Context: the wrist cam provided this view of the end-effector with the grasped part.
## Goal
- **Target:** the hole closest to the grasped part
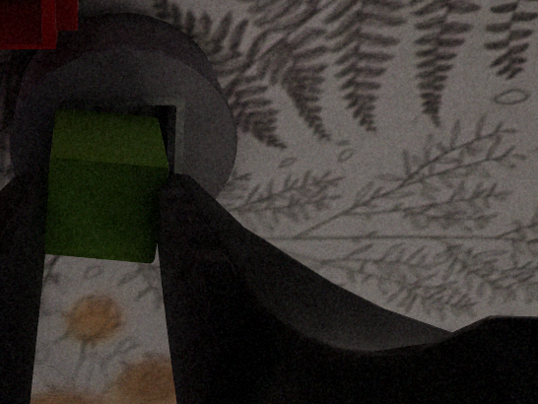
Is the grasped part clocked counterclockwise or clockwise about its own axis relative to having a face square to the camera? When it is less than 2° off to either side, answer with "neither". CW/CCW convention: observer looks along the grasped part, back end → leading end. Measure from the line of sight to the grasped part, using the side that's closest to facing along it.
Clockwise

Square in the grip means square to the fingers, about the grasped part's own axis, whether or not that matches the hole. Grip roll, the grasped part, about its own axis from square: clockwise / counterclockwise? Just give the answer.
Clockwise

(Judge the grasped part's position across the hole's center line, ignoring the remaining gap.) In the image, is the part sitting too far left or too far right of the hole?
Left

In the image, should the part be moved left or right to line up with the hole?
Right

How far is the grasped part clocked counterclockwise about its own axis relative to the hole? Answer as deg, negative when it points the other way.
-7.3

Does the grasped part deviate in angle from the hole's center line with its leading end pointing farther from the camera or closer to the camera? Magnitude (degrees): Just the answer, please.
3.7° farther

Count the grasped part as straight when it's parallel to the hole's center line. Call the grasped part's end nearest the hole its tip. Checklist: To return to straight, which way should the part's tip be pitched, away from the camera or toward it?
The tip should be pitched 3.7° toward the camera.

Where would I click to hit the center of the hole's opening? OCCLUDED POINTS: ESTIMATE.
(122, 152)

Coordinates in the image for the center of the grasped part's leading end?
(101, 156)

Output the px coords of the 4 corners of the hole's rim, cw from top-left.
(68, 107), (176, 104), (173, 193), (73, 195)

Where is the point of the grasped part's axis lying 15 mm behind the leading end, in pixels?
(103, 188)

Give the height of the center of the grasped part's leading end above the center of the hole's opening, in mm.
1.6

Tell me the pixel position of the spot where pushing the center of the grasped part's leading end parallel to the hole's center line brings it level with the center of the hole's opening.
(101, 152)
